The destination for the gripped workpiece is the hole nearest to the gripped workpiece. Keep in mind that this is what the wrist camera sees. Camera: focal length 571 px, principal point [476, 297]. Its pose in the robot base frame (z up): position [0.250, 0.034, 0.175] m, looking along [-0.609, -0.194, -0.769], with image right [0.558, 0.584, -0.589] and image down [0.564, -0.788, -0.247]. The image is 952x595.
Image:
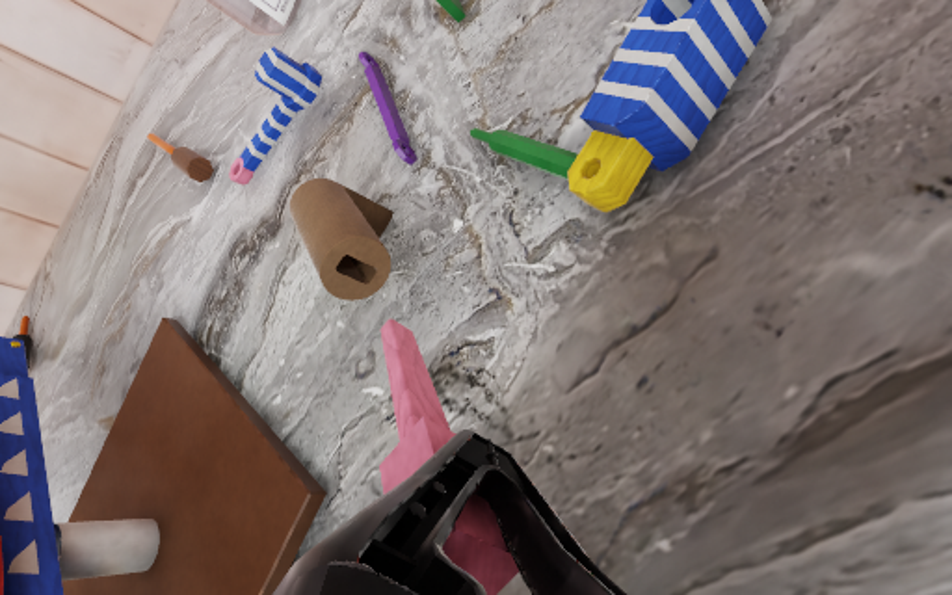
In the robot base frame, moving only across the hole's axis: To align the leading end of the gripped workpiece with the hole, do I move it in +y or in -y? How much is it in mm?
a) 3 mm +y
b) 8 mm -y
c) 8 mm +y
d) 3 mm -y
a

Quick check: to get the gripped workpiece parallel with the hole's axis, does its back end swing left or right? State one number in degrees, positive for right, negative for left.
7

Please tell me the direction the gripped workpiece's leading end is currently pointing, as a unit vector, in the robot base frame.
[-0.91, 0.02, -0.40]

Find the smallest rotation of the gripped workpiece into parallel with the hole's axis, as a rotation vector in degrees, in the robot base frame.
[0, 12, 1]

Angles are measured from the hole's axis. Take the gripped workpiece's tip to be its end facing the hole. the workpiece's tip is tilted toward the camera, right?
no

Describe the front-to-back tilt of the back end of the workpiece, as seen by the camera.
Leaning toward the camera

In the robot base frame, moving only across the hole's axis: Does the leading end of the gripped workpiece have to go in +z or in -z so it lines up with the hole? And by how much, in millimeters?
+z, 7 mm

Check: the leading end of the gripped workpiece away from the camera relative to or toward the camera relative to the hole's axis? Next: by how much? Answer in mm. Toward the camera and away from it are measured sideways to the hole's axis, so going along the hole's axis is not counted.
Away, 7 mm

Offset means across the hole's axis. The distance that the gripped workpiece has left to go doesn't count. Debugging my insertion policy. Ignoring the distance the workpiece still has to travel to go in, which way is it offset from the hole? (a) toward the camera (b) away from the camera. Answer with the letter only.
b

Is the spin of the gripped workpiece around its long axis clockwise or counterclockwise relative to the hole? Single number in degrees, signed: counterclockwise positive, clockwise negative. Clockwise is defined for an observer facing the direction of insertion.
-5

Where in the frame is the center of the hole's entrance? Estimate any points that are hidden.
[356, 269]

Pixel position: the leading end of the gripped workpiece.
[396, 330]

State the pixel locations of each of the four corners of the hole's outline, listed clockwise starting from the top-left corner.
[345, 253], [378, 269], [367, 285], [334, 270]

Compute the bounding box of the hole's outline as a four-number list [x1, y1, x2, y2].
[334, 253, 378, 285]

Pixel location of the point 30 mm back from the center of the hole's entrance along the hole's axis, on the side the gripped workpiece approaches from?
[382, 314]

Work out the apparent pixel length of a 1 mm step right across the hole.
2.9

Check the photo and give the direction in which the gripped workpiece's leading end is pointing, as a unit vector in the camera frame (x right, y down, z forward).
[-0.26, -0.43, 0.86]

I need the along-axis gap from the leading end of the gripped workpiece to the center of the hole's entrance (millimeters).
32 mm

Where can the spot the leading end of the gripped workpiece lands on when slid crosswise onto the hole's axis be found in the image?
[384, 317]

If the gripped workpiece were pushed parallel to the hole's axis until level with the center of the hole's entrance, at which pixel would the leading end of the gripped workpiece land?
[368, 282]

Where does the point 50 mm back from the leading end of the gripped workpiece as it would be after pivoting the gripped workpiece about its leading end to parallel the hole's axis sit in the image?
[459, 437]
